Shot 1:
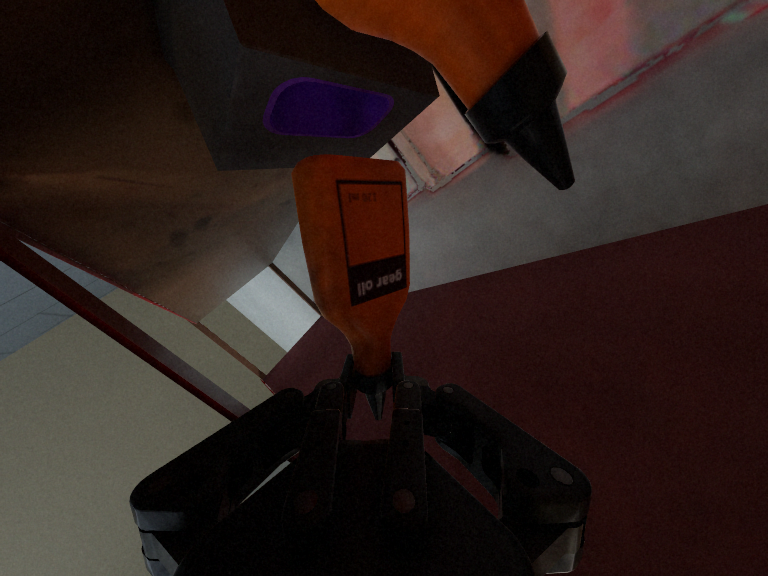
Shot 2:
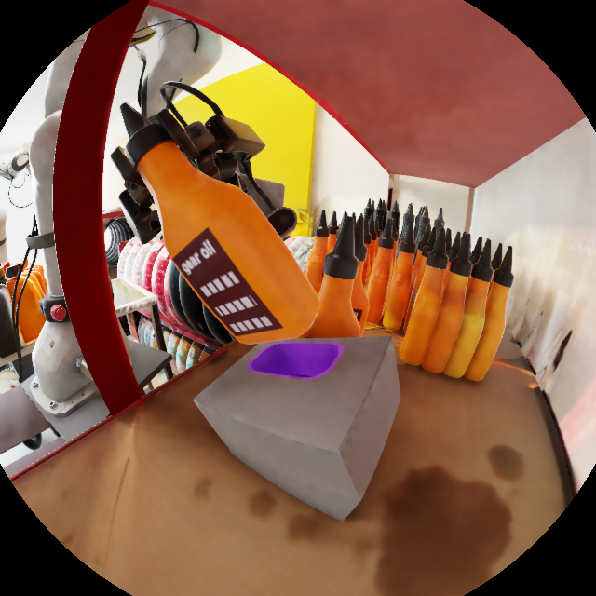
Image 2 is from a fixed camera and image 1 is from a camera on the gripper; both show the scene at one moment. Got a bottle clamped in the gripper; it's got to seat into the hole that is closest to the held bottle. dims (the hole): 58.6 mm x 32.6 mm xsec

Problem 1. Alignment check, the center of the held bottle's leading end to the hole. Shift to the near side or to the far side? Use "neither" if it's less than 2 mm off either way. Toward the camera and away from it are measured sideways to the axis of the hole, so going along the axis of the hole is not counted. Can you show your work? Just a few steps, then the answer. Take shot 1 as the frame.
Shot 1: leading end at (351, 163), hole at (334, 114)
Shot 2: leading end at (279, 325), hole at (292, 357)
Let g be the gap along the axis, d the offset away from shot 1's camera, and s the offset to the right in shot 1
s ≈ 0.2 mm
In shot 1 it looks 20.5 mm out along the axis: 0.88 g + 0.48 d = 20.5
In shot 2 it looks 20.2 mm out along the axis: 0.88 g - 0.48 d - 0.04 s = 20.2
Solving: g = 23.1 mm, d = 0.3 mm
Final answer: neither
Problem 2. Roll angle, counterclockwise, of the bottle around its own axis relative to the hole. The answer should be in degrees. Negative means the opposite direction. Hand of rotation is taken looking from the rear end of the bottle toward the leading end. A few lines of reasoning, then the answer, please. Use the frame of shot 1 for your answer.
Across its leading end, its midline runs from (298, 159) to (391, 166)
Matched to the hole, that would run from (300, 159) to (389, 167)
So it's rolled about 3° counterclockwise
Final answer: 3
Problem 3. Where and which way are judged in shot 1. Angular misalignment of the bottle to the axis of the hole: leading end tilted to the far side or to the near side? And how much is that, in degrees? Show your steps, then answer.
If it were straight, the bottle would be seen about 70° from end-on
It's seen about 79° from end-on
Its rear end leans 79 - 70 = 9° to the far side, so its leading end points to the near side
Final answer: Near side, 9°
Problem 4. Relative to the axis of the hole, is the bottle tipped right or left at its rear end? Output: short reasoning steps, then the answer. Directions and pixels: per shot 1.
Leading end at (351, 163)
50 mm back along its center line: (362, 263)
If it were straight, that would be at (384, 259)
The difference has a component of 22.8 px left
At about 1.84 px/mm, that's 22.8 / 1.84 = 12.4 mm
Its rear end leans asin(12.4 / 50) = 14° that way, so its leading end points right
Final answer: Left
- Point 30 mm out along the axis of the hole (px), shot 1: (355, 177)
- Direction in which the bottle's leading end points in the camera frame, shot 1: [-0.08, -0.95, -0.30]
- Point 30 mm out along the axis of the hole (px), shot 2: (274, 314)
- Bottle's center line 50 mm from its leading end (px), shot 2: (225, 255)
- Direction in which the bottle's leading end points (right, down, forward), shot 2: [0.52, 0.75, 0.41]
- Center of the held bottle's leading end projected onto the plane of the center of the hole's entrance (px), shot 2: (292, 357)
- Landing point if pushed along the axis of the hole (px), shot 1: (334, 114)
